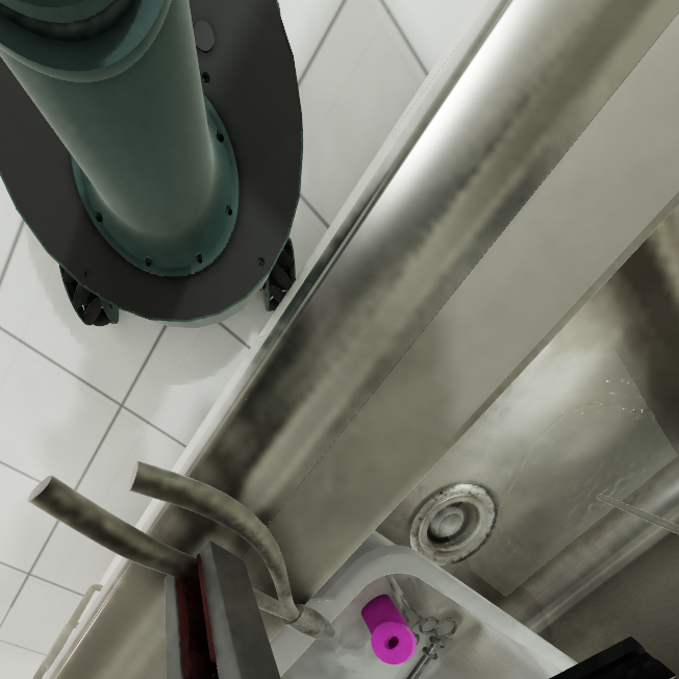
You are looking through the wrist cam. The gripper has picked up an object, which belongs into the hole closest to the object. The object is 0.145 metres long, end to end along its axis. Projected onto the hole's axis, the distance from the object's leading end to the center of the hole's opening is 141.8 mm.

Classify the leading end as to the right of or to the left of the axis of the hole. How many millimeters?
0 mm

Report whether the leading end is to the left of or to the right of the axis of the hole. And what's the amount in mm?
0 mm

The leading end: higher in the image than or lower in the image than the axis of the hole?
Higher

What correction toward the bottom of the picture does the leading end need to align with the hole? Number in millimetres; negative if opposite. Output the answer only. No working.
+6

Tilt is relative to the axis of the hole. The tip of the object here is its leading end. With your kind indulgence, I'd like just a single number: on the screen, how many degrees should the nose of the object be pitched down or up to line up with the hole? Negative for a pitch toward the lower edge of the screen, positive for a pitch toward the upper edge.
+14°

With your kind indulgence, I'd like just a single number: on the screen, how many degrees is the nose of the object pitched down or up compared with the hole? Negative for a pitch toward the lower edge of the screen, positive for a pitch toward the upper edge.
-14°

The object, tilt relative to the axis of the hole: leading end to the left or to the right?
Right

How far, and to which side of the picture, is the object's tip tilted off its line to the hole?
7° to the right

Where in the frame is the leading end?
(329, 634)

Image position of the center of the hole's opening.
(391, 642)

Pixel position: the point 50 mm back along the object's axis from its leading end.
(273, 603)

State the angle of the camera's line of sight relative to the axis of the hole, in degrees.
13°

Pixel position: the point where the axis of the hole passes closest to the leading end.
(330, 646)

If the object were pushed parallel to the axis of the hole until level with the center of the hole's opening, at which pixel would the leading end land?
(390, 635)
